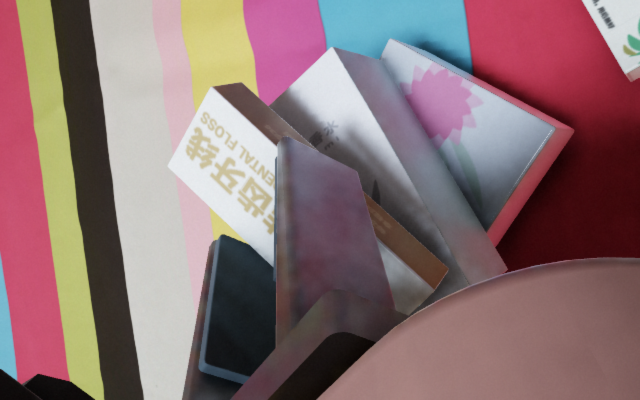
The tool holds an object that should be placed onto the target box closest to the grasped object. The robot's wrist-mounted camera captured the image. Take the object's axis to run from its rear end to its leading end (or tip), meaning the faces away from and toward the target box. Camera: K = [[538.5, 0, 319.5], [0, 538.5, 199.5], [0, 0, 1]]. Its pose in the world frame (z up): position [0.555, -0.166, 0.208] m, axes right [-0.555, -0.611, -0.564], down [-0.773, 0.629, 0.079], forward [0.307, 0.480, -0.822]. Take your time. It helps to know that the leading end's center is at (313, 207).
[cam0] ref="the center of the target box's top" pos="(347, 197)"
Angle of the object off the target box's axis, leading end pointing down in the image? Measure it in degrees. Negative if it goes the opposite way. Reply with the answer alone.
-13

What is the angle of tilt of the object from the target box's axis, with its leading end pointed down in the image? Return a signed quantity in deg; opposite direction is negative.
-13

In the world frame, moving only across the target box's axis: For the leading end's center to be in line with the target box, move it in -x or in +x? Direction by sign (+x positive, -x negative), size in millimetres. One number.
-1.4

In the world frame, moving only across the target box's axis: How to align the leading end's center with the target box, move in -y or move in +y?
-y

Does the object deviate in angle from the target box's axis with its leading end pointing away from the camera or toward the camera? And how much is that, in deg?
6° away

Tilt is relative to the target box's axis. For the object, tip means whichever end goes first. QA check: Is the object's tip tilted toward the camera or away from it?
The tip is tilted 6° away from the camera.

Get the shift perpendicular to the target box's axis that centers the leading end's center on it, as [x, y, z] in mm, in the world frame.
[-1.4, -5.0, 0.0]

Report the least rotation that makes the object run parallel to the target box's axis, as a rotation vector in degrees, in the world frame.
[2, 14, 0]

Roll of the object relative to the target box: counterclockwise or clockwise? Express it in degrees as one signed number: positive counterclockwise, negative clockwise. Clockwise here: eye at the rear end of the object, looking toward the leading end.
14

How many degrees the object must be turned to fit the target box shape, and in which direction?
14° clockwise

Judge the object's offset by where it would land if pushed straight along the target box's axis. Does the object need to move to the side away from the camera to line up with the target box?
No

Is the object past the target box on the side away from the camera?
Yes

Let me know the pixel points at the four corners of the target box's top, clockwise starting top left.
(246, 123), (332, 43), (476, 292), (361, 348)

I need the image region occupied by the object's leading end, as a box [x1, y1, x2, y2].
[198, 80, 450, 332]

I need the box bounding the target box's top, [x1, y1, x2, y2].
[246, 43, 476, 348]

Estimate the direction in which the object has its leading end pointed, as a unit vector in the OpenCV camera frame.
[0.44, -0.28, 0.85]

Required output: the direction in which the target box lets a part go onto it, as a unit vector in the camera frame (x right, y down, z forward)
[0.56, -0.08, 0.82]

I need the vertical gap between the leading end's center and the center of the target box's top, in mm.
11.5

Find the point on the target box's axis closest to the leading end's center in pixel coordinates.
(326, 200)

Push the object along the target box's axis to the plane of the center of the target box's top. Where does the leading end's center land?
(334, 204)
